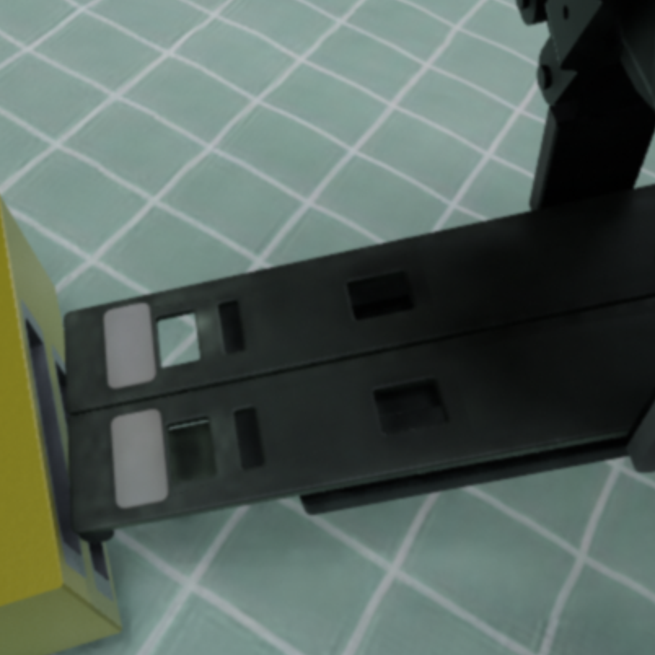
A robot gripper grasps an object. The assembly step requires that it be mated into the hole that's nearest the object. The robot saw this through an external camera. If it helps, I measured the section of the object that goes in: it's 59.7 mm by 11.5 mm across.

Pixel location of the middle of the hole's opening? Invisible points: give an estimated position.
[51, 430]
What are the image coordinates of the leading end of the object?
[73, 423]
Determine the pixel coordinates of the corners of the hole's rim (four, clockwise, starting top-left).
[24, 314], [43, 342], [82, 558], [62, 539]
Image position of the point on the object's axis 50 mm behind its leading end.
[273, 382]
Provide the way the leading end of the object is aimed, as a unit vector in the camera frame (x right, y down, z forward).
[-0.97, 0.20, 0.10]
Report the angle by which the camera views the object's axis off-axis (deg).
73.1°
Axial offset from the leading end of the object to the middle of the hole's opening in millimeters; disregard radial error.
5.6 mm
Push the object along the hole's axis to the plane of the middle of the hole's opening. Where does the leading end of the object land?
[51, 429]
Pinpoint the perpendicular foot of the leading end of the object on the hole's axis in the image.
[73, 423]
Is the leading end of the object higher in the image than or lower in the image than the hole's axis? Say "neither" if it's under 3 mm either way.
neither
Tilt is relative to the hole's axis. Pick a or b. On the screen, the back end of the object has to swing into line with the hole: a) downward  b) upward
b
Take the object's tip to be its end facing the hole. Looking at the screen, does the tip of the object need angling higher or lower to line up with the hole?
Lower
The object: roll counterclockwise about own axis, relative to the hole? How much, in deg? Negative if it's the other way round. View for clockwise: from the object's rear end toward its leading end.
0.5
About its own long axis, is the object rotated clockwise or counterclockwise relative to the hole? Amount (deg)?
counterclockwise, 0.5°
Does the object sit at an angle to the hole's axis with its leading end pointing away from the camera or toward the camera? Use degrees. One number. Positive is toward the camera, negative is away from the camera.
-5.5
